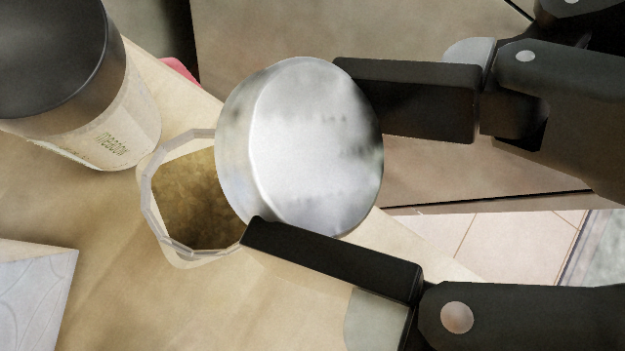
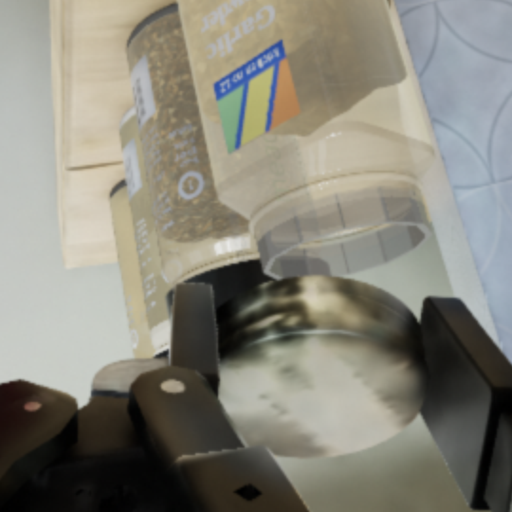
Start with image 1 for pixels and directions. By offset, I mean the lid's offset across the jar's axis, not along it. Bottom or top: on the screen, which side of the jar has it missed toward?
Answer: top
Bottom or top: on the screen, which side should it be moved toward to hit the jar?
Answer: bottom
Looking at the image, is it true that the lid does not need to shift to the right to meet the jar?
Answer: Yes
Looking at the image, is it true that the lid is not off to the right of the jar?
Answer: No
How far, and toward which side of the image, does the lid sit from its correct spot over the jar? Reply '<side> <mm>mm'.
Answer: right 21.1mm
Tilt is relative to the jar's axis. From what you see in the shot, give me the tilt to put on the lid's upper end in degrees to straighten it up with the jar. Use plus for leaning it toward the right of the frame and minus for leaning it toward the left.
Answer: -27.1°
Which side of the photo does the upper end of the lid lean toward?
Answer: The right.
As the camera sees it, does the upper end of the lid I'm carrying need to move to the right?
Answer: No
